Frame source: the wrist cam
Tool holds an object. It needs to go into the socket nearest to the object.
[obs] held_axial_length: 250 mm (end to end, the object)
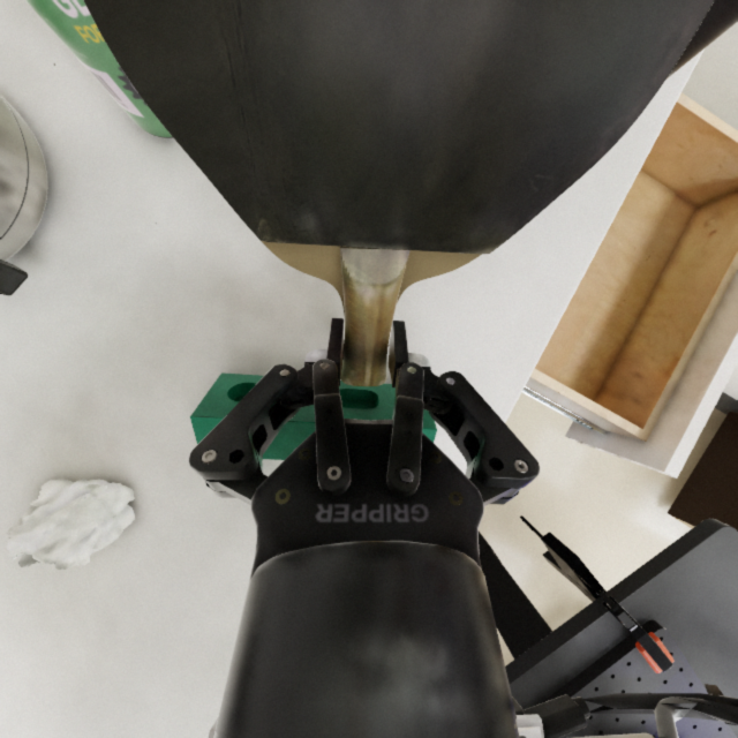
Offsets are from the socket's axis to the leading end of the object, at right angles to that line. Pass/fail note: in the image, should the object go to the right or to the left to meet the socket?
To the left
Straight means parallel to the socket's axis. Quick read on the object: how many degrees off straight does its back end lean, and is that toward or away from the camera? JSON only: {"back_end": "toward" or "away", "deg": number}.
{"back_end": "toward", "deg": 23}
